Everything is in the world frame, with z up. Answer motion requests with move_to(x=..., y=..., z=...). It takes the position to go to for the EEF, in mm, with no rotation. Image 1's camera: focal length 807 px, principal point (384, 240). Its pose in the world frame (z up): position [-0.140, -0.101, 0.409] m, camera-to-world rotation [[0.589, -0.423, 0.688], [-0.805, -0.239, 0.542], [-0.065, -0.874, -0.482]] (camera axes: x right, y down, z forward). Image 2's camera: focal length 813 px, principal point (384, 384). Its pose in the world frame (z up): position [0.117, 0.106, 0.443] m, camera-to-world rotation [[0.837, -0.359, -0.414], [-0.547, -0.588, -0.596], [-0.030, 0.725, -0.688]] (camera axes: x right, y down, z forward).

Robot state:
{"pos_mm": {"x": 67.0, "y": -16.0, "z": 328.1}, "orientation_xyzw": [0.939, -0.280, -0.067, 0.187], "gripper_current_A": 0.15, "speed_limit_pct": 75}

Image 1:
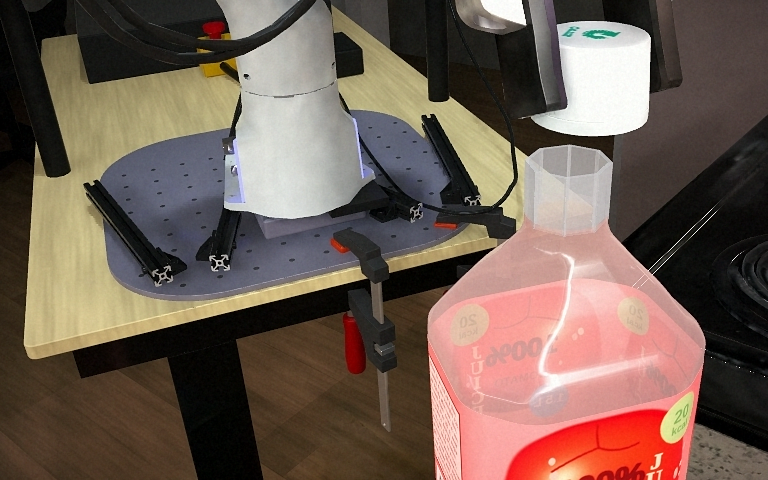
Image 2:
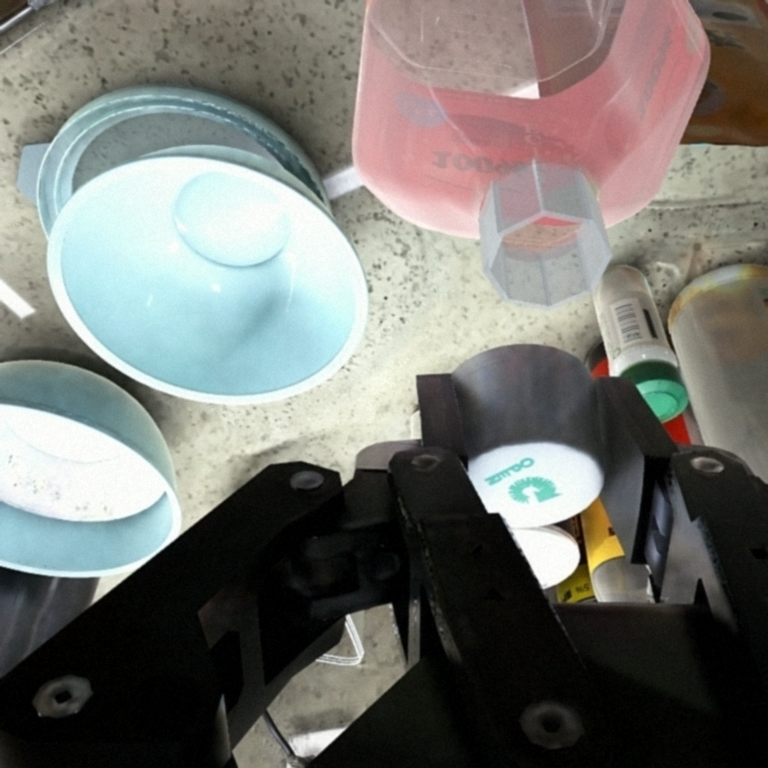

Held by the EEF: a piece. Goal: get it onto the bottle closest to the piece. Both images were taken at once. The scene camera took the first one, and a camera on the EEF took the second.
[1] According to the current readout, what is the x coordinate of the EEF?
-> 67.0

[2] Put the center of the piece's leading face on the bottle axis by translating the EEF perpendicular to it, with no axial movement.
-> move_to(x=82.1, y=-4.0, z=328.1)
